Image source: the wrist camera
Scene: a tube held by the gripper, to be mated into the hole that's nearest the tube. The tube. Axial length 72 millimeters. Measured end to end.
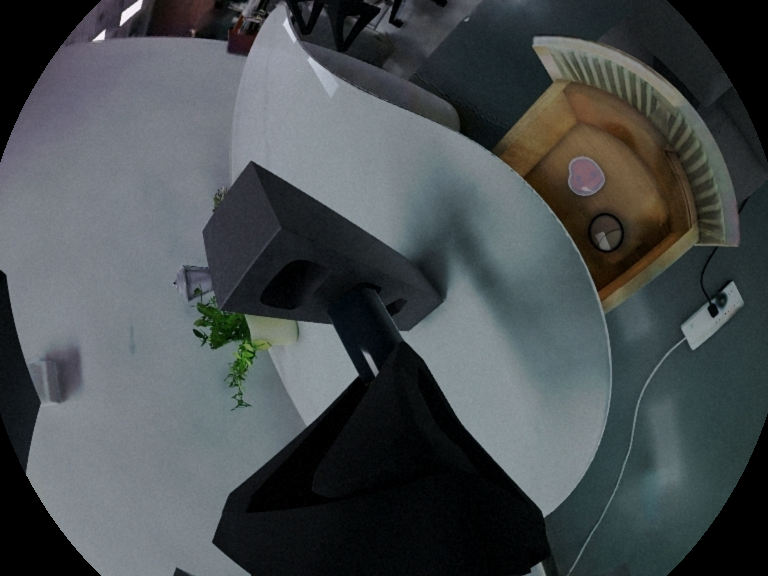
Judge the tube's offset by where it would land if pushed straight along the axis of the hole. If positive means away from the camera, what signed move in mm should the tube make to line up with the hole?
+9 mm
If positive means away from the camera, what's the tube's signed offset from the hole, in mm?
-9 mm
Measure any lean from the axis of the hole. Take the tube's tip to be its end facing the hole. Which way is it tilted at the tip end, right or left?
right
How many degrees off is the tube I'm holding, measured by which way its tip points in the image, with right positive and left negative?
3°
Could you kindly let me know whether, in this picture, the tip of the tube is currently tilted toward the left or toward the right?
The tip is tilted toward the right.
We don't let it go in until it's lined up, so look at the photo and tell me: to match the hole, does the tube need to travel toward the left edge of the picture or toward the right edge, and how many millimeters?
Toward the right edge, 2 mm
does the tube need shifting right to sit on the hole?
yes
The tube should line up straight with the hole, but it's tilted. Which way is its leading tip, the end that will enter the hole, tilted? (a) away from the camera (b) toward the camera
b
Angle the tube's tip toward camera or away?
away
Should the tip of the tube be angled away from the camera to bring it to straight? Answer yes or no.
yes
